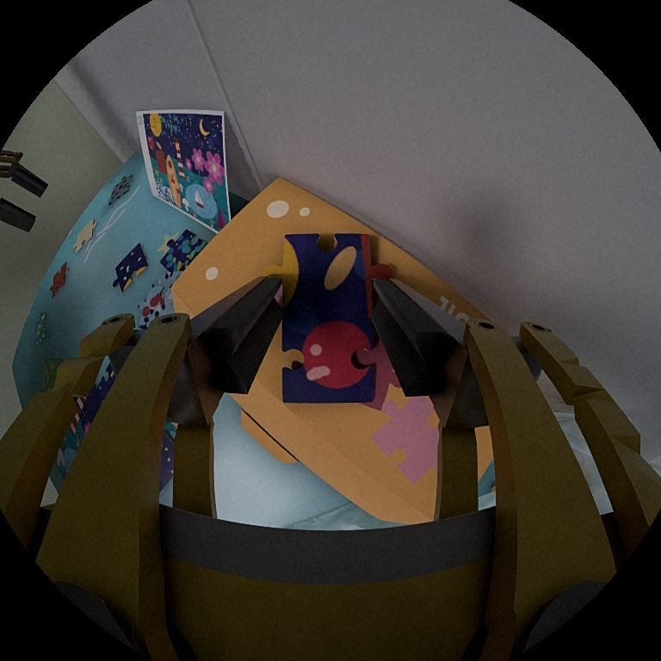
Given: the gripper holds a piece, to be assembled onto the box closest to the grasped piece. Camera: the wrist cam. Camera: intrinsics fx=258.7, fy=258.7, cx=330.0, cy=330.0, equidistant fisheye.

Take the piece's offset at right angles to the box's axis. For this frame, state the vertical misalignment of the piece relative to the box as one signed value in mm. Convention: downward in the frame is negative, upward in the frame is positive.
+6 mm
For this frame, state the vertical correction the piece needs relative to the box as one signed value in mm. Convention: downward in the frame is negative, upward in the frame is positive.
-6 mm
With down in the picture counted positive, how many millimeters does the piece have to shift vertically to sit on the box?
6 mm
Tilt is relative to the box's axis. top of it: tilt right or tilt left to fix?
left
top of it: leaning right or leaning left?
right
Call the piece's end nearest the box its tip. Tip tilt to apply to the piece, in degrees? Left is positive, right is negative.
-4.1°
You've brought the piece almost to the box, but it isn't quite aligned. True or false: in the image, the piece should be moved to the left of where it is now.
False
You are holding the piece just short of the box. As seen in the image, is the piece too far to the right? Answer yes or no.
No
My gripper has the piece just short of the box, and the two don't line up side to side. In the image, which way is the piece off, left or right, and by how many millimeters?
Left, 15 mm
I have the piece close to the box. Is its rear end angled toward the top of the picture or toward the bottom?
Bottom
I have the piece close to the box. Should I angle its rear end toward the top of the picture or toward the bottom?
Top
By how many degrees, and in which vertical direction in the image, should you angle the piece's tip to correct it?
8.3° down
